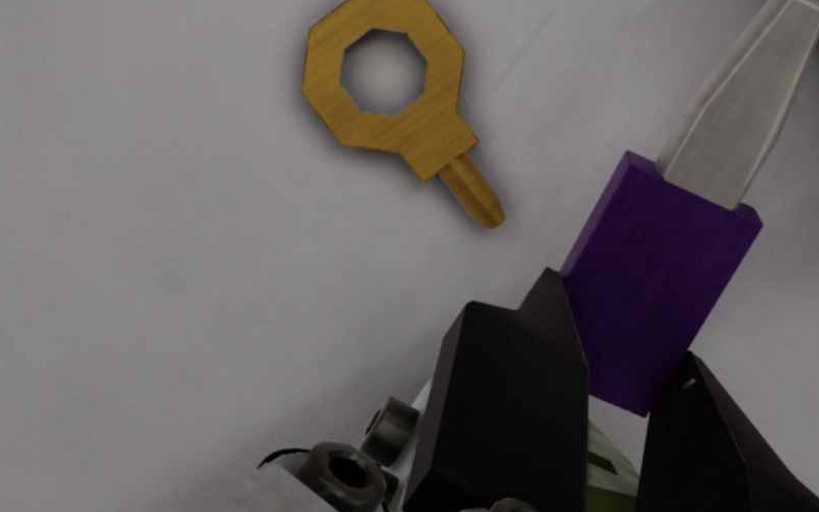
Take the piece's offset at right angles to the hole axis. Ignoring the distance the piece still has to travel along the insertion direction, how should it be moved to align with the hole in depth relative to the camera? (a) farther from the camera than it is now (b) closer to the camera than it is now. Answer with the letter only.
a
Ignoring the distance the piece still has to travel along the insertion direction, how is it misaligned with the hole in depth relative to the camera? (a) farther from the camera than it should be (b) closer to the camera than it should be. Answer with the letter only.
b
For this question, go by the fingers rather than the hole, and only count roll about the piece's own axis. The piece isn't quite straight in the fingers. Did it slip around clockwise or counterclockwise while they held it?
It slipped around counterclockwise, 6 degrees.
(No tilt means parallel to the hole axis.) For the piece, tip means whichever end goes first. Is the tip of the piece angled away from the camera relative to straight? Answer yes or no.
yes
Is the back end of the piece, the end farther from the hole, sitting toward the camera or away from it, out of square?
Toward the camera
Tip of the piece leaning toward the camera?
No
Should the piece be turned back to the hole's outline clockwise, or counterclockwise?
clockwise
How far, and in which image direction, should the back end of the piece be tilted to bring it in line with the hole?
4° to the left
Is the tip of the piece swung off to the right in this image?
No.
